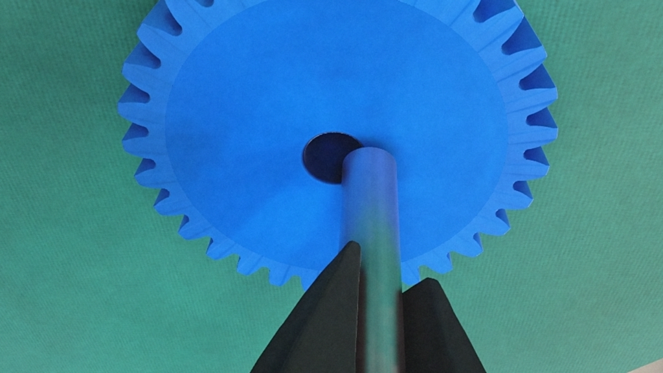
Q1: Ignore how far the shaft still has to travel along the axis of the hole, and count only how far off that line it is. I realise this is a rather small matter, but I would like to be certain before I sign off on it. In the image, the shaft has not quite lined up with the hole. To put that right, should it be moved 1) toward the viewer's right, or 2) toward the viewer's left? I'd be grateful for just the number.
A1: 2

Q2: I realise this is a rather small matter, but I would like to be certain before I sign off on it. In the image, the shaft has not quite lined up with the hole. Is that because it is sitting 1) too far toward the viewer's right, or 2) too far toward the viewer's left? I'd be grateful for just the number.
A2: 1

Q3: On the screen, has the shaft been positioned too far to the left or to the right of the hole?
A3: It has been positioned too far to the right.

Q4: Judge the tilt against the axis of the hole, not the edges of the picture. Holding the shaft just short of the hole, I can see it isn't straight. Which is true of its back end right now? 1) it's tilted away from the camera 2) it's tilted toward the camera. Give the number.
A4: 1

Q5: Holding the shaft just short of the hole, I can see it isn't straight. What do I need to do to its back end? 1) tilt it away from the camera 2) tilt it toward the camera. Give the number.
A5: 2
